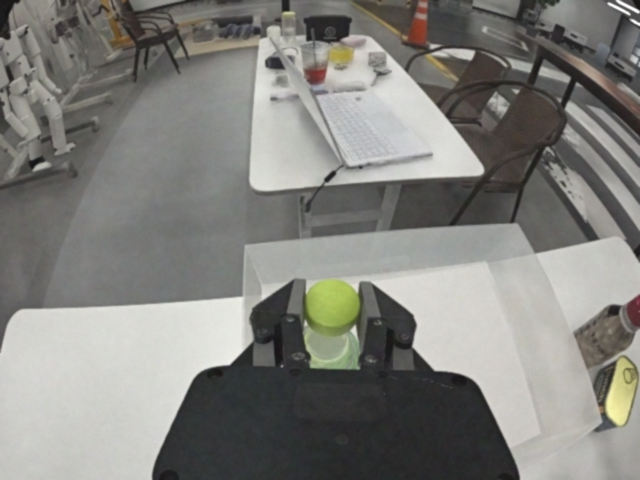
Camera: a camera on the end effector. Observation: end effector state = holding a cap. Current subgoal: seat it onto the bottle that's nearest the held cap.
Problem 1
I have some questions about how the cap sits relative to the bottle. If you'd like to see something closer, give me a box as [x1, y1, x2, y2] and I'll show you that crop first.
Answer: [270, 260, 390, 380]
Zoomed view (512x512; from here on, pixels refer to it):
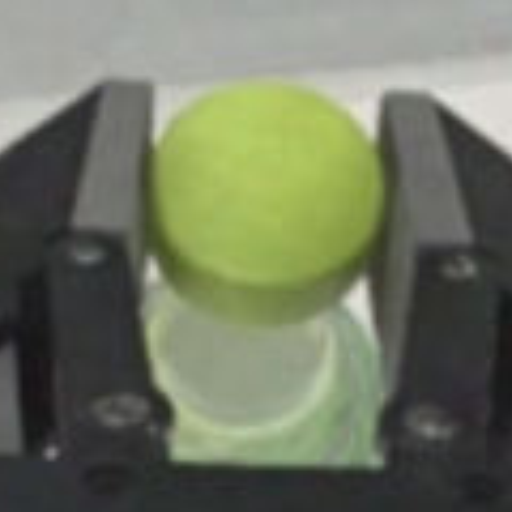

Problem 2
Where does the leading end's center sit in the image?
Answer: (261,221)

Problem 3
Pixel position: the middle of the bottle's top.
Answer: (244,324)

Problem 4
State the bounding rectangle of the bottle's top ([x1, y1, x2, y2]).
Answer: [158, 245, 329, 405]

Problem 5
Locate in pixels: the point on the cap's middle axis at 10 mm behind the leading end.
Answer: (265,186)

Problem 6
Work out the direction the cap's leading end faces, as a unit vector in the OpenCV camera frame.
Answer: [-0.02, 0.63, 0.78]

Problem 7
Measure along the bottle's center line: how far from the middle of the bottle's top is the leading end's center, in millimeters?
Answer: 30.2 mm

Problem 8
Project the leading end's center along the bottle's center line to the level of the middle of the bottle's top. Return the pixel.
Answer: (250,307)

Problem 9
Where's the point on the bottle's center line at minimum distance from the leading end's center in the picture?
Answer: (253,241)

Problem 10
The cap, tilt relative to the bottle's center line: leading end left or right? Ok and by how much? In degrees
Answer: 0°

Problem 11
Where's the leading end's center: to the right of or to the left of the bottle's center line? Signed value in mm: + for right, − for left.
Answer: 0.7

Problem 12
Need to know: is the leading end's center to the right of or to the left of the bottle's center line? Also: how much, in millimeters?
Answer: 0.7 mm right

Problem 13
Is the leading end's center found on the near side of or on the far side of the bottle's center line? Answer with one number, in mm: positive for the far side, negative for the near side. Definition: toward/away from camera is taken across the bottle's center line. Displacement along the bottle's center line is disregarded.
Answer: 2.9
